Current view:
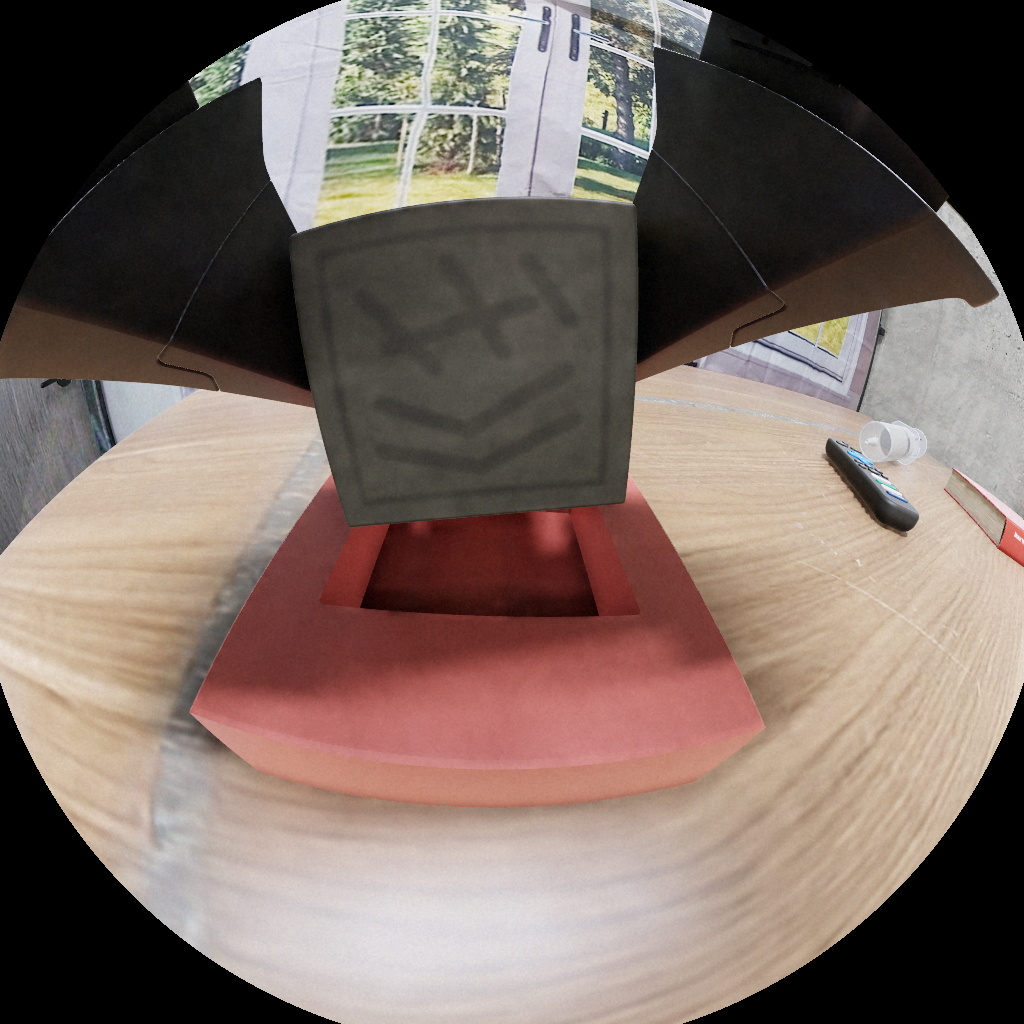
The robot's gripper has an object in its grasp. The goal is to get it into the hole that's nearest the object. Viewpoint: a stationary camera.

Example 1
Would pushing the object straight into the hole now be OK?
Not yet. Swing the object's tail end 7 degrees right, pivoting on its leading end. Roll it 2 degrees clockwise, as seen from its tail end. Shift the object 11.3 mm closer to the camera. Then guide it straight in.

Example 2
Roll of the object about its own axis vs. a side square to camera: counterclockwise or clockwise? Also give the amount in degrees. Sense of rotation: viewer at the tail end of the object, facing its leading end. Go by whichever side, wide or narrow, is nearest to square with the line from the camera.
1 degree clockwise
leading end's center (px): [483, 455]
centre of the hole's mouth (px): [482, 513]
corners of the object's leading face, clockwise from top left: [400, 429], [564, 415], [626, 505], [347, 529]
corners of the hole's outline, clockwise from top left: [392, 454], [578, 462], [641, 614], [317, 603]
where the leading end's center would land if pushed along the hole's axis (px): [481, 488]
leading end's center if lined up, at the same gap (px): [484, 477]
